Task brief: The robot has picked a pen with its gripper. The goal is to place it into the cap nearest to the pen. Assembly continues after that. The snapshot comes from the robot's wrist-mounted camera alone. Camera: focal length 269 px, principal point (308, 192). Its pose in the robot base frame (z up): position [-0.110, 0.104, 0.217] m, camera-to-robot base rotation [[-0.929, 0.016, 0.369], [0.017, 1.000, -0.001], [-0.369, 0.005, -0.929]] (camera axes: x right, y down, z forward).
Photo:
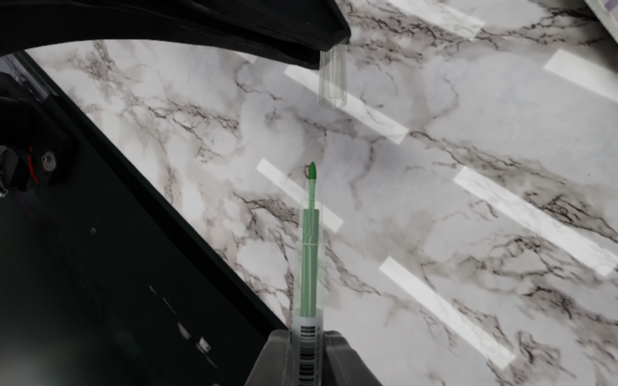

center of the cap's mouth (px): (332, 103)
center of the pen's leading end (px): (312, 161)
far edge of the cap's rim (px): (332, 108)
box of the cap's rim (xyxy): [321, 98, 344, 108]
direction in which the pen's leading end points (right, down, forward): [0.03, -0.99, 0.10]
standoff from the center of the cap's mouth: 23.2 mm
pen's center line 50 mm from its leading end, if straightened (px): (309, 317)
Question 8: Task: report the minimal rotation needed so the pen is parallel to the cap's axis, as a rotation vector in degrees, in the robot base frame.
[0, 0, 1]
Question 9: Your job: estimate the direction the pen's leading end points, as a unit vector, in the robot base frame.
[-0.01, -0.99, -0.11]
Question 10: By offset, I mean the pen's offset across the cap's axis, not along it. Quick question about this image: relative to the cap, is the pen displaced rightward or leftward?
It's displaced leftward.
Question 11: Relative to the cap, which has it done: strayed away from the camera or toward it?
toward
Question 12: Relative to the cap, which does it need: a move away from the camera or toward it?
away
